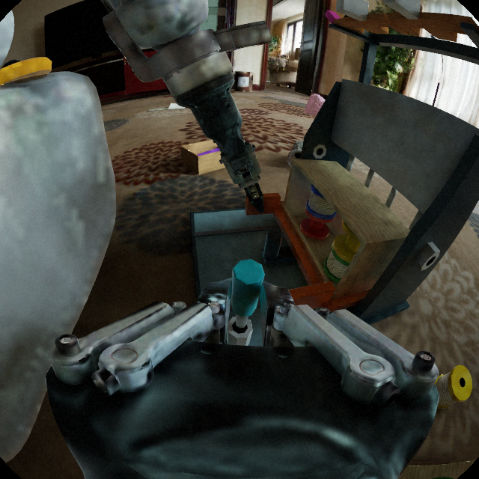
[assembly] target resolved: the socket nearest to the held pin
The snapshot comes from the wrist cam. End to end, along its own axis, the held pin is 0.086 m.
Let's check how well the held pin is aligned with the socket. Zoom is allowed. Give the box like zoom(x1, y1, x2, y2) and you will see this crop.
zoom(200, 280, 300, 380)
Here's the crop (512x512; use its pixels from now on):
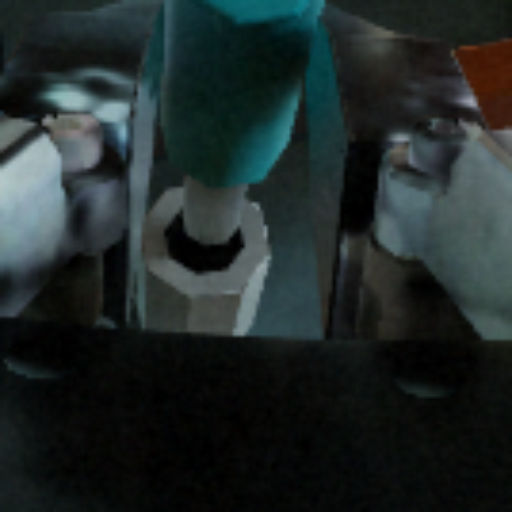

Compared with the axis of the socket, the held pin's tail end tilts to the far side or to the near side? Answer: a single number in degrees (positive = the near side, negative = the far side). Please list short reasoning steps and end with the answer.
Leading end at (208, 231)
50 mm back along its center line: (228, 103)
If it were straight, that would be at (230, 76)
The difference has a component of 26.4 px to the near side
At about 6.13 px/mm, that's 26.4 / 6.13 = 4.3 mm
Its tail end leans asin(4.3 / 50) = 5° that way, so its leading end points to the far side
=> 5

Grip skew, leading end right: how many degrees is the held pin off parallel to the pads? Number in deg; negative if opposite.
-2

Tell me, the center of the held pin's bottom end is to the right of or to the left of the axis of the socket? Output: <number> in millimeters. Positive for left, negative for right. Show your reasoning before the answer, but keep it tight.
Leading end at (208, 231), socket at (204, 238)
Gap along the axis ≈ 2.0 mm
Pushed straight in, it lands at (208, 236)
Its miss has a component of 3.6 px right
Scale that way ≈ 5.76 px/mm
Offset = 3.6 / 5.76 = 0.6 mm
=> -0.6

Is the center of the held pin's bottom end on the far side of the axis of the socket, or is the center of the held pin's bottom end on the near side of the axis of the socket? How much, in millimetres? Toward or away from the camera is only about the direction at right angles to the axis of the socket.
Far side, 0.4 mm

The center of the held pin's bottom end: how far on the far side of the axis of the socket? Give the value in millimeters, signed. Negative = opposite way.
0.4

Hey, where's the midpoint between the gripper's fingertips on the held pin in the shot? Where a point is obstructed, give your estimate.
(237, 12)

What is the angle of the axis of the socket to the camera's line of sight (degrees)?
25°

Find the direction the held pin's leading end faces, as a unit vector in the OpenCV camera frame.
[-0.05, 0.68, 0.74]

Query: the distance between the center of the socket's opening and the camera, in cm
20.3 cm

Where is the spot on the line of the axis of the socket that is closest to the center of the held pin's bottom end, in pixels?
(204, 233)
